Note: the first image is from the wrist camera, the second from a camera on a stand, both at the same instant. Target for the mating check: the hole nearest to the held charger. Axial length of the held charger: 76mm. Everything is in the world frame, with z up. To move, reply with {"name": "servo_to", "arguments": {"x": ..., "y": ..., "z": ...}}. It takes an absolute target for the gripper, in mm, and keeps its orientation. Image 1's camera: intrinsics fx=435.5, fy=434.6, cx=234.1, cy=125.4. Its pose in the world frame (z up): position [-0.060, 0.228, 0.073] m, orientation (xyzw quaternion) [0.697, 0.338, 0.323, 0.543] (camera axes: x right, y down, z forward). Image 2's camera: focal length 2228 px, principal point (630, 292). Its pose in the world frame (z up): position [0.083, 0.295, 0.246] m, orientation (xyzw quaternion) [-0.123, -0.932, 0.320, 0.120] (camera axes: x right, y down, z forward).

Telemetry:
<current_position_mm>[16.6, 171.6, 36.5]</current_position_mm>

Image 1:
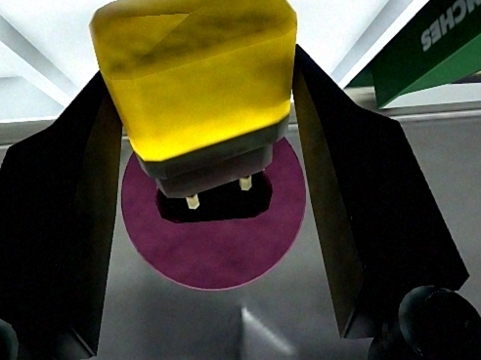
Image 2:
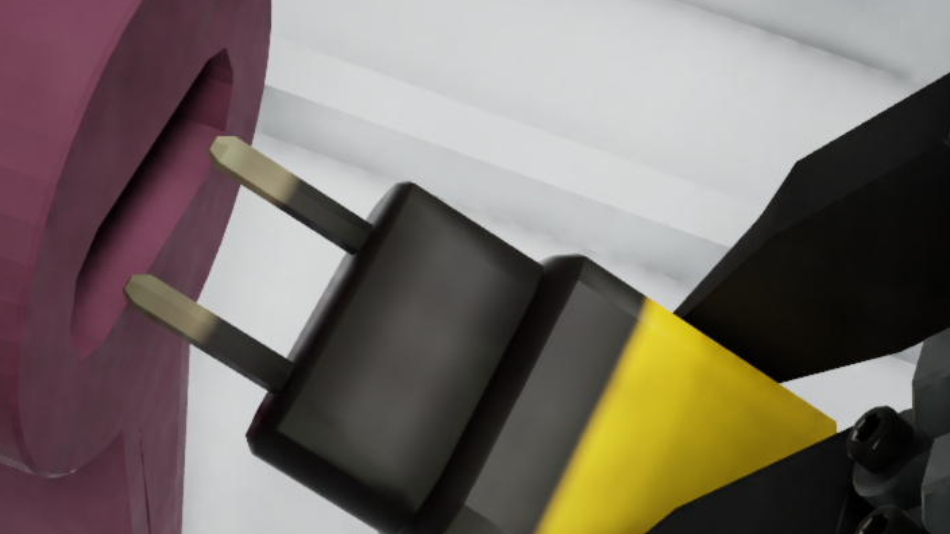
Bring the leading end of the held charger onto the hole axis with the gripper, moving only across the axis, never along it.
{"name": "servo_to", "arguments": {"x": 15.4, "y": 169.9, "z": 35.0}}
